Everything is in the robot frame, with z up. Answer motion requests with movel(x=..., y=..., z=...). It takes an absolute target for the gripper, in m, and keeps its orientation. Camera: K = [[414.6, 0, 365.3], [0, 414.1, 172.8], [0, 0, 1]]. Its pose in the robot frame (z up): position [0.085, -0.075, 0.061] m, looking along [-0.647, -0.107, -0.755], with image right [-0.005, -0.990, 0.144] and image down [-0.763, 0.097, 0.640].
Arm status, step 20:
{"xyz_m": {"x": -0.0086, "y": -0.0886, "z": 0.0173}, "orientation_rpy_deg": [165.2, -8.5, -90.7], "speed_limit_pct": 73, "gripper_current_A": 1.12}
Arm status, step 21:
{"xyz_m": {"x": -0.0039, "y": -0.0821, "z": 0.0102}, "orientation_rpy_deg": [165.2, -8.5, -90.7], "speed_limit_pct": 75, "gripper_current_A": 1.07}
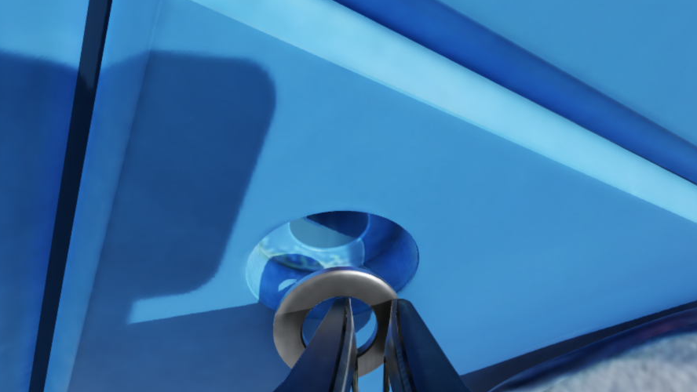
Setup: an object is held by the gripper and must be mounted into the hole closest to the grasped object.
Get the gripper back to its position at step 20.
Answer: movel(x=-0.0086, y=-0.0886, z=0.0173)
